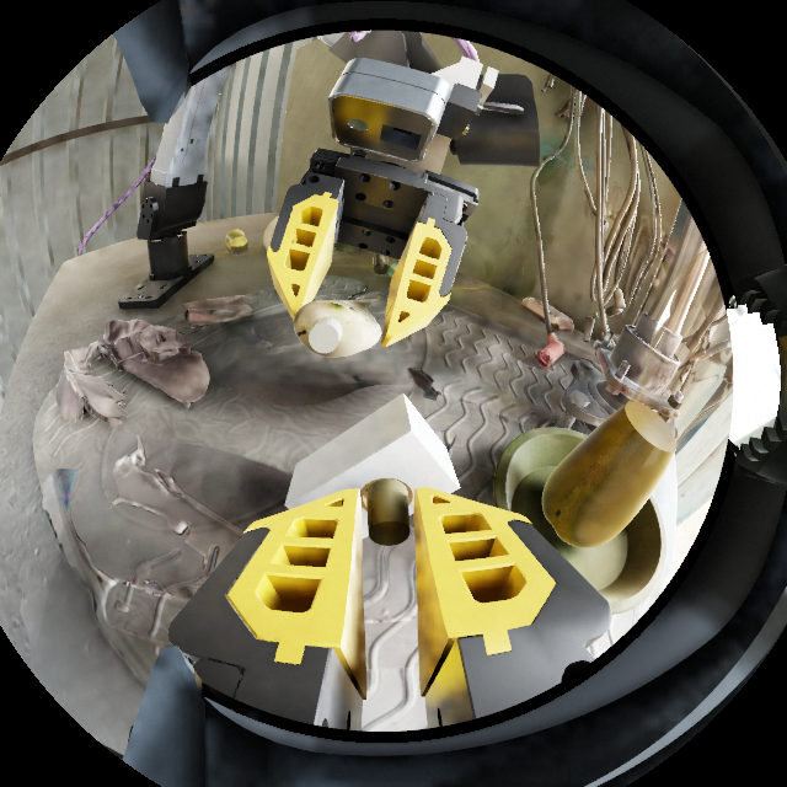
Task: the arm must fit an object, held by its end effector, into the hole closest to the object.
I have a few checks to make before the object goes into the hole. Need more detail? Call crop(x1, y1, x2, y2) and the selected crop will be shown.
crop(310, 420, 450, 560)
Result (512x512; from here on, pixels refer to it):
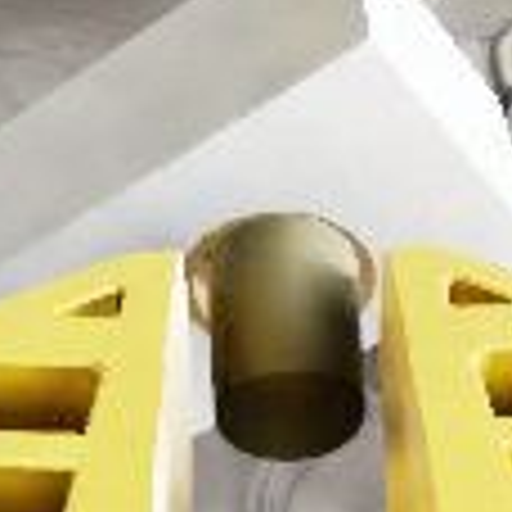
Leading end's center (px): (281, 268)
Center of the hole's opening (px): (277, 285)
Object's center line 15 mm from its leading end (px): (288, 391)
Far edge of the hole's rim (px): (281, 342)
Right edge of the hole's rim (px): (360, 279)
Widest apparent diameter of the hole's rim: 165 px
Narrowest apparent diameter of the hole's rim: 116 px
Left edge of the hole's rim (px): (193, 291)
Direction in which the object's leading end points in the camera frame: [-0.05, -0.43, 0.90]
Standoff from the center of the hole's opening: 4 mm
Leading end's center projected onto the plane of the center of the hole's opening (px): (279, 238)
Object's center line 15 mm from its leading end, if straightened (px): (291, 391)
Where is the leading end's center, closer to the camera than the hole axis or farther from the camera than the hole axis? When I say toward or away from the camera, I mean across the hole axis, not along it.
Closer
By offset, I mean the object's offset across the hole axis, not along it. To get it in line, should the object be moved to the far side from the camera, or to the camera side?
To the far side from the camera, 6 mm.
